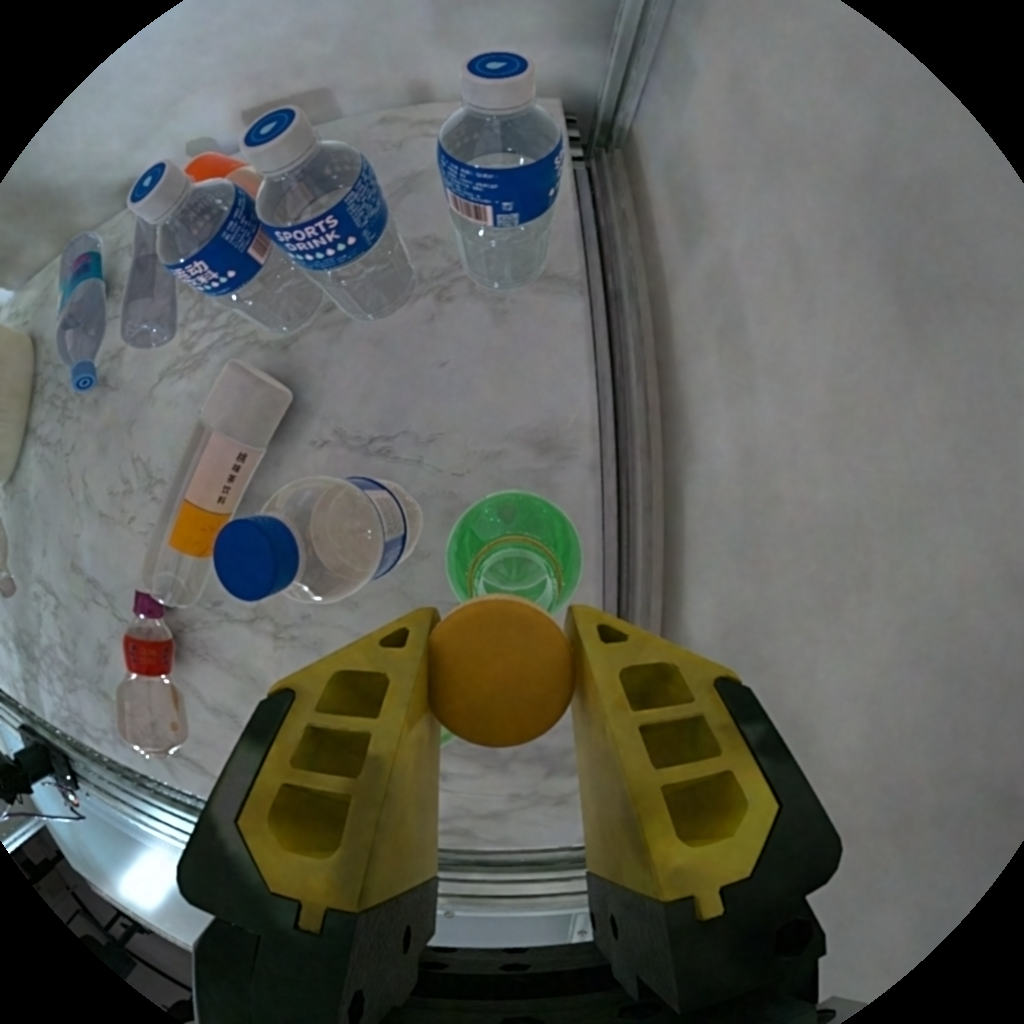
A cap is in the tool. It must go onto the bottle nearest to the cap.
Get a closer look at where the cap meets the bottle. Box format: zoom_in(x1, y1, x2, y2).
zoom_in(270, 500, 570, 800)
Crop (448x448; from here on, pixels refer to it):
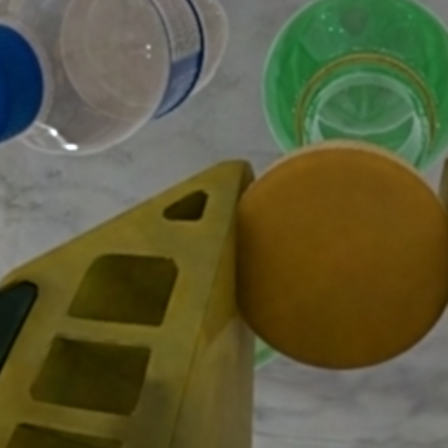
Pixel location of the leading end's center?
(342, 243)
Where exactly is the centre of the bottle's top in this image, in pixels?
(366, 138)
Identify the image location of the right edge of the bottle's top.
(430, 139)
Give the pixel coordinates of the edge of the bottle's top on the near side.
(368, 75)
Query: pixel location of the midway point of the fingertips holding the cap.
(339, 179)
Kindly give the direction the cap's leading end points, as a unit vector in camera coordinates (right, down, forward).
[-0.01, 0.14, 0.99]
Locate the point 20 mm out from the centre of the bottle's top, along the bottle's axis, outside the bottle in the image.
(367, 168)
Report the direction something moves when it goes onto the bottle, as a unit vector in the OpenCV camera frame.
[0.00, -0.05, 1.00]
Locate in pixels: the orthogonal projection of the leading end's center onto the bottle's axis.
(368, 203)
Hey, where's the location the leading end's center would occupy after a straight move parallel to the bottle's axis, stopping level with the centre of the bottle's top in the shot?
(347, 168)
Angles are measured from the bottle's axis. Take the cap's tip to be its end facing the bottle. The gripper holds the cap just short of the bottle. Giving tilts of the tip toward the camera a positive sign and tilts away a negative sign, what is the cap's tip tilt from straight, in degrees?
-11°
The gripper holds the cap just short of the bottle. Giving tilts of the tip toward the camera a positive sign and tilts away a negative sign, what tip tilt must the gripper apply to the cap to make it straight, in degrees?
+11°
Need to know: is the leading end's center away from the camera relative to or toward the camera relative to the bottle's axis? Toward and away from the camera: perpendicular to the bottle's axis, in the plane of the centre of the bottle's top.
Away
